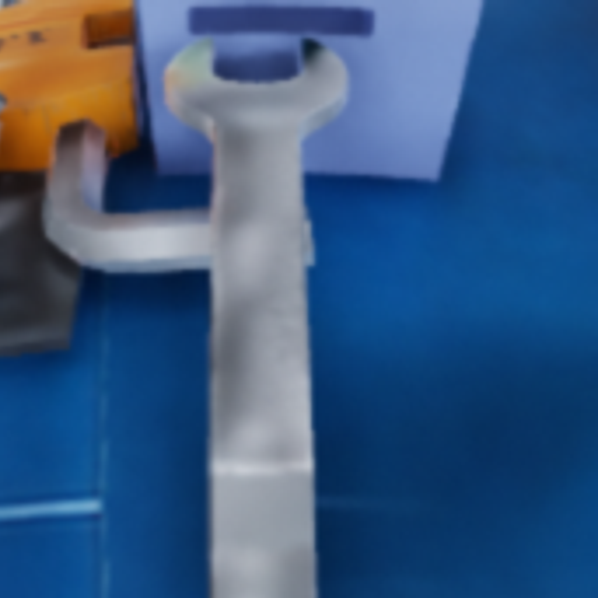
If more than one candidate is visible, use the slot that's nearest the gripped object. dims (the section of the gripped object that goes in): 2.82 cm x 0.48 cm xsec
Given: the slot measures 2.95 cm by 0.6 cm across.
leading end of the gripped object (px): (256, 44)
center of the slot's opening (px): (281, 19)
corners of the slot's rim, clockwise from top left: (186, 7), (376, 9), (372, 37), (187, 35)
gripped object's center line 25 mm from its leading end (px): (256, 128)
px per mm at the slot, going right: 6.4
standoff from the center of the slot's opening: 0.3 mm
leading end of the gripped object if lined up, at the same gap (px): (281, 20)
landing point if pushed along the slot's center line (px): (256, 43)
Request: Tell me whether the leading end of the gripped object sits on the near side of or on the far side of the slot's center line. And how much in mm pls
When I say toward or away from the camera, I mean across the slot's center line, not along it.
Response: 5.0 mm to the far side
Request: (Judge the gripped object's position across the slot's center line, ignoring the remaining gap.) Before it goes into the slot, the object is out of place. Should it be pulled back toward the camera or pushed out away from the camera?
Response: Pulled back
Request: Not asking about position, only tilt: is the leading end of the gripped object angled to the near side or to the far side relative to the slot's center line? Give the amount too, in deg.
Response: 5° to the near side
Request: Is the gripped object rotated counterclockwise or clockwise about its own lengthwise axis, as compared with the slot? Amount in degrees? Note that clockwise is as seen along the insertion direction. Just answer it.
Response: 0°
